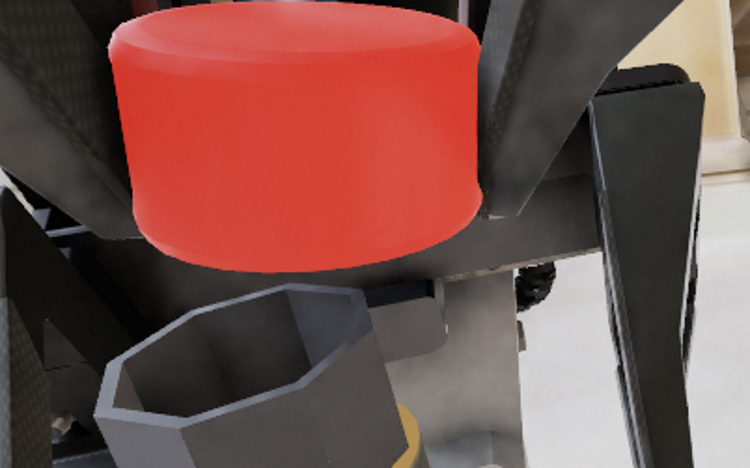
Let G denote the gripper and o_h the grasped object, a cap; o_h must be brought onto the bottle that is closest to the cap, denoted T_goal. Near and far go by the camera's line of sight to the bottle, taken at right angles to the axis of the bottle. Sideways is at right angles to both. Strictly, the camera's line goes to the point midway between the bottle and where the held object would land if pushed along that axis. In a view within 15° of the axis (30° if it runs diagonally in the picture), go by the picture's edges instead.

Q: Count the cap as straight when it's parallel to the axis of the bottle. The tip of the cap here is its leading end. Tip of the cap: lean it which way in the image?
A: Right
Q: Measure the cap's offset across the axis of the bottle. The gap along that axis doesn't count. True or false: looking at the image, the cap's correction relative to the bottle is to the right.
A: False
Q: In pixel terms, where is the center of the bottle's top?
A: x=242, y=345
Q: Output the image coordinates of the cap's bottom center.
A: x=323, y=214
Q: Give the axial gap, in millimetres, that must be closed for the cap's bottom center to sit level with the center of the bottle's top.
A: 11.8 mm
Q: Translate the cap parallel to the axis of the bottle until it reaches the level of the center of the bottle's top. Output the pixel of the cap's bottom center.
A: x=353, y=310
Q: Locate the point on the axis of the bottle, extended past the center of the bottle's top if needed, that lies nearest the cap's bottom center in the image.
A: x=205, y=245
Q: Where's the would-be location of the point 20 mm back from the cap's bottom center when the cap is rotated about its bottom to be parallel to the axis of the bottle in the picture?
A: x=267, y=26
